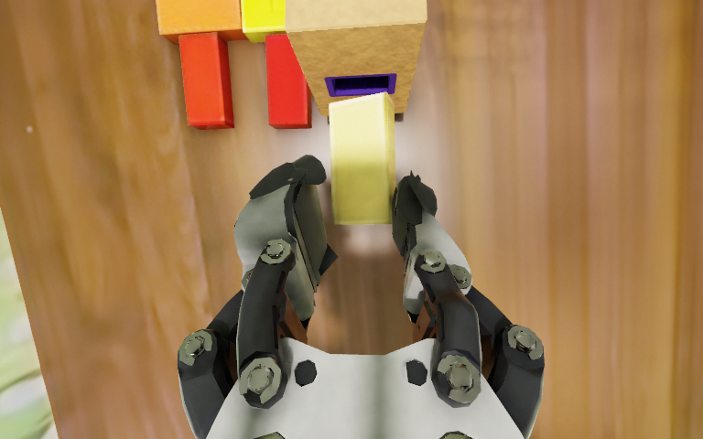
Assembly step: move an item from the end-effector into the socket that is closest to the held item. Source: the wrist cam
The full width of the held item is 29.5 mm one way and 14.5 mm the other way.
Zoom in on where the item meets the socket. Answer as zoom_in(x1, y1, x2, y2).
zoom_in(240, 0, 520, 280)
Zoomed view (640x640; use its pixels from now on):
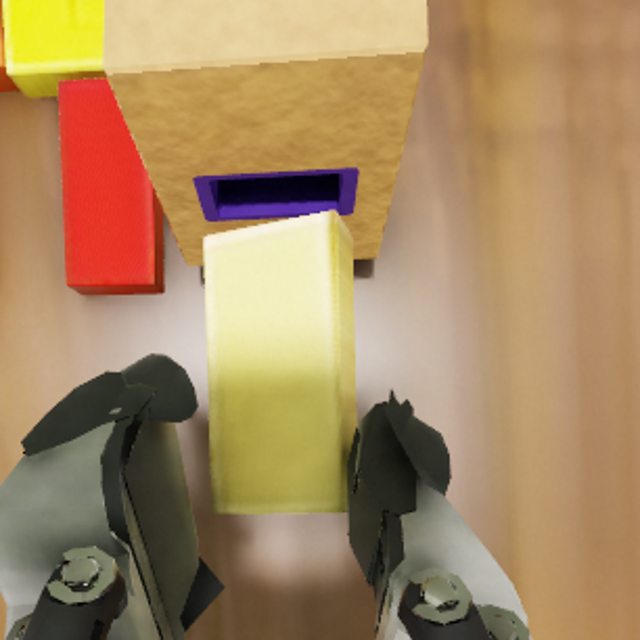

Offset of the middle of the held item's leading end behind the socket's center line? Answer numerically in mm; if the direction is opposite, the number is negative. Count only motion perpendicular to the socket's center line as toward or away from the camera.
-12

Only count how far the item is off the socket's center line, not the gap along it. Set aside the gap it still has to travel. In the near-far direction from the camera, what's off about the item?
It's too near the camera.

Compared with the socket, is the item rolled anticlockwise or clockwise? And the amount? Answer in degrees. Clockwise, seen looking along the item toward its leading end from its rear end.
Anticlockwise, 17°

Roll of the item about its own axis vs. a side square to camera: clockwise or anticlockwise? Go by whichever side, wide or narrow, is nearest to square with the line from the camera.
Anticlockwise

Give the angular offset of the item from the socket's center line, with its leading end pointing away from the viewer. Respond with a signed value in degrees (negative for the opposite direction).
-6

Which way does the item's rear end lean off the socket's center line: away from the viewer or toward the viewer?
Away

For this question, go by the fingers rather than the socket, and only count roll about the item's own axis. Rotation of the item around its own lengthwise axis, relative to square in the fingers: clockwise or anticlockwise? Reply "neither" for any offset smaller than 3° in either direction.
Anticlockwise
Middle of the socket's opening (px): (276, 196)
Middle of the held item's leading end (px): (278, 234)
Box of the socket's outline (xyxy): [208, 173, 343, 217]
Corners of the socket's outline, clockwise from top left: (208, 180), (343, 173), (339, 211), (218, 217)
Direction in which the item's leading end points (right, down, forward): [-0.03, -1.00, -0.03]
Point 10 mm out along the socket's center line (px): (277, 237)
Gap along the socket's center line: 16 mm
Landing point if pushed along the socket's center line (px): (278, 163)
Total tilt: 7°
